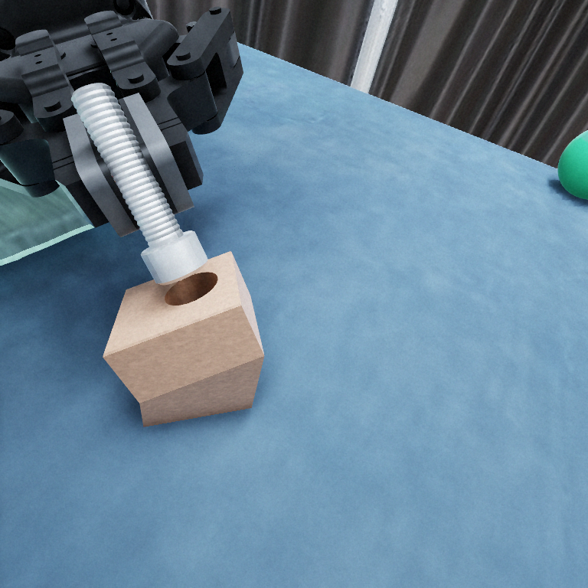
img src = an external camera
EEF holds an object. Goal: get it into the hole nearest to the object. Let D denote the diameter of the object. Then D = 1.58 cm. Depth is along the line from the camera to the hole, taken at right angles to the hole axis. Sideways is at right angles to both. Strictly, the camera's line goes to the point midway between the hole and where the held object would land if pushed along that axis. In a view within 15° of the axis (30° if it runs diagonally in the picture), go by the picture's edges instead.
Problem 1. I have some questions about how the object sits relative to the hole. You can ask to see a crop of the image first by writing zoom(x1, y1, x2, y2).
zoom(0, 0, 330, 330)
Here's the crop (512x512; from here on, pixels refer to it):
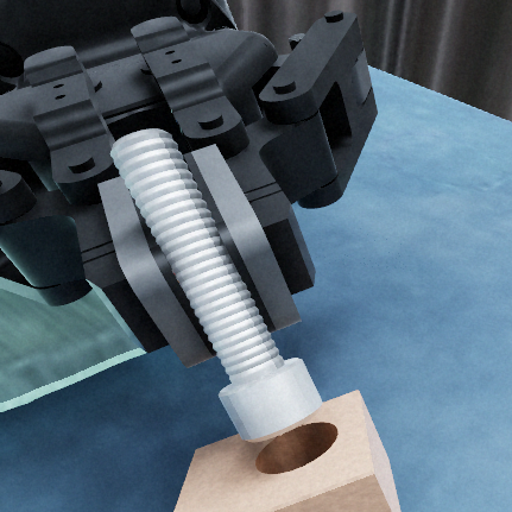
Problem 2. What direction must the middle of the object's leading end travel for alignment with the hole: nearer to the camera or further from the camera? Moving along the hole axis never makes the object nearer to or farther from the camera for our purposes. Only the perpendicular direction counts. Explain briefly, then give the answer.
Leading end at [284, 424], hole at [296, 446]
Gap along the axis ≈ 6.1 mm
Pushed straight in, it lands at [299, 450]
Its miss has a component of 4.3 px nearer to the camera
Scale that way ≈ 2.28 px/mm
Offset = 4.3 / 2.28 = 1.9 mm
Answer: further
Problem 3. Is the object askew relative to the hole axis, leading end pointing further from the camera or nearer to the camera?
nearer
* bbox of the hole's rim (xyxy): [255, 421, 338, 474]
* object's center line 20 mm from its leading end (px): [232, 321]
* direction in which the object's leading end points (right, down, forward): [0.35, 0.87, 0.36]
